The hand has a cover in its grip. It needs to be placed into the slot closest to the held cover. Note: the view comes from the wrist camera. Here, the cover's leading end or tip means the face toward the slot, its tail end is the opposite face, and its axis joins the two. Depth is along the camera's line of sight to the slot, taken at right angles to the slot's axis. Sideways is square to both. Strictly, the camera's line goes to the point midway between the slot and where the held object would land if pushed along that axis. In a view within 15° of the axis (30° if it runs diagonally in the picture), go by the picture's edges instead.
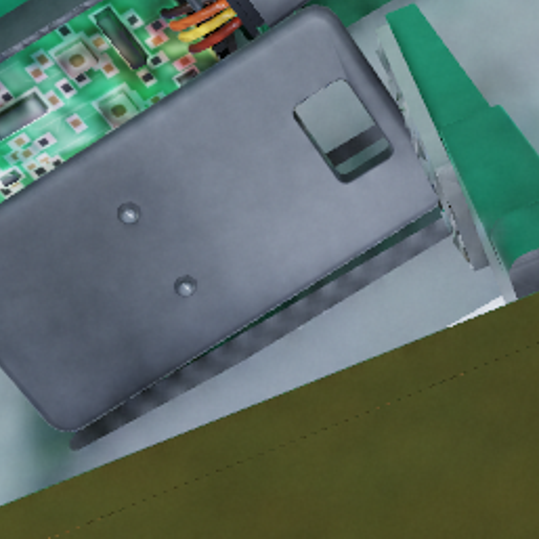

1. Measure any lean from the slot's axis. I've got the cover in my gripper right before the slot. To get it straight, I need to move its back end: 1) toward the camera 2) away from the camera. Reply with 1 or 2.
1
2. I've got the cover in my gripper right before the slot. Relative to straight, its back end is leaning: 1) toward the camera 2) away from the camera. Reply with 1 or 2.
2
